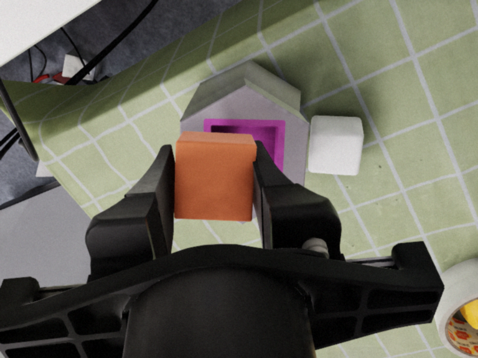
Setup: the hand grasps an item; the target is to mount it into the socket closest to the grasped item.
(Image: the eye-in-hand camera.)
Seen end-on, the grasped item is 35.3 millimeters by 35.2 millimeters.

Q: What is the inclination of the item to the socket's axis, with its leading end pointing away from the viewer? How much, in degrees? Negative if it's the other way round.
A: 6

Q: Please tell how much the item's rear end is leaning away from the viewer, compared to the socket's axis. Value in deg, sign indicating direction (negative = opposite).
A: -6

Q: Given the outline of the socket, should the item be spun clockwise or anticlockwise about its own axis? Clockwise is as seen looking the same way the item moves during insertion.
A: anticlockwise
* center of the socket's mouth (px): [243, 158]
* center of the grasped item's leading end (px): [216, 166]
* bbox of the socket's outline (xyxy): [209, 125, 279, 190]
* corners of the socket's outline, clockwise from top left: [210, 125], [279, 126], [275, 190], [209, 189]
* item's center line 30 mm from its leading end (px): [215, 179]
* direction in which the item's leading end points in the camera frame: [-0.04, -0.23, 0.97]
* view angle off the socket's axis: 17°
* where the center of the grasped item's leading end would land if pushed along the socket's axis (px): [216, 155]
